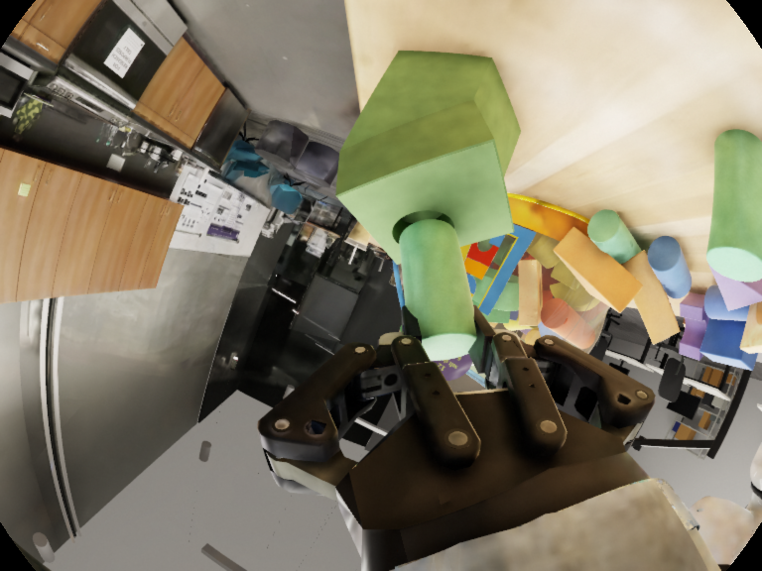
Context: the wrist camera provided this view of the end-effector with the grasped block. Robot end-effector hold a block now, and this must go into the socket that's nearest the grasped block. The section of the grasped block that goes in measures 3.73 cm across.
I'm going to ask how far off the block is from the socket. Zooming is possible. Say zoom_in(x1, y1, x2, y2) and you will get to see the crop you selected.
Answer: zoom_in(330, 170, 530, 370)
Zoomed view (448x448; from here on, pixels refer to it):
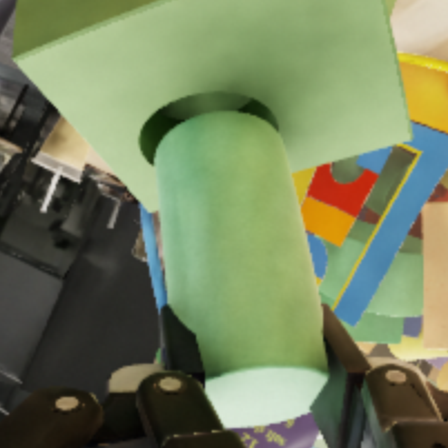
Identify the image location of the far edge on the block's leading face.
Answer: [224, 196]
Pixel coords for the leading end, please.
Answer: [219, 156]
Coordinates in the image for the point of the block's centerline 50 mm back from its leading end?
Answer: [242, 311]
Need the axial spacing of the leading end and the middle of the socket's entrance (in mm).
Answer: 5 mm
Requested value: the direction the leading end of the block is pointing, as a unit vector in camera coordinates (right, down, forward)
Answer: [-0.02, -0.83, 0.55]
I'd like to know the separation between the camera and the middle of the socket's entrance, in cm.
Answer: 19.8 cm
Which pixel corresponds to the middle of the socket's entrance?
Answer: [209, 138]
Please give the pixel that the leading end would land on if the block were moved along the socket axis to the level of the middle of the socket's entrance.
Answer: [217, 142]
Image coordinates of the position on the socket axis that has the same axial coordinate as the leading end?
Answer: [211, 152]
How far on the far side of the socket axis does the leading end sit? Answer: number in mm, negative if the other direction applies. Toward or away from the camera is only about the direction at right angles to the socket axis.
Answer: 2
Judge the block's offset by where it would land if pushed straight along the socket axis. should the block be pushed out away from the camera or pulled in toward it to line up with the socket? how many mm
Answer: pulled in toward the camera, 2 mm
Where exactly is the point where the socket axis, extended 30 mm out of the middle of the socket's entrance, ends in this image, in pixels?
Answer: [221, 229]
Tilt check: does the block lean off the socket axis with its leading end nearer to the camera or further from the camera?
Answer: further
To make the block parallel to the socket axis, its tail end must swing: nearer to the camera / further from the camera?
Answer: further
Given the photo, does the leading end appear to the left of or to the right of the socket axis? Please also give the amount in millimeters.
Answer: right, 2 mm
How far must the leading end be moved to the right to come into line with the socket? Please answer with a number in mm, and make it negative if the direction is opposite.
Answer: -2
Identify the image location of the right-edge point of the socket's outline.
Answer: [279, 129]
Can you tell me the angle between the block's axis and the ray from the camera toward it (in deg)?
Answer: 49 deg
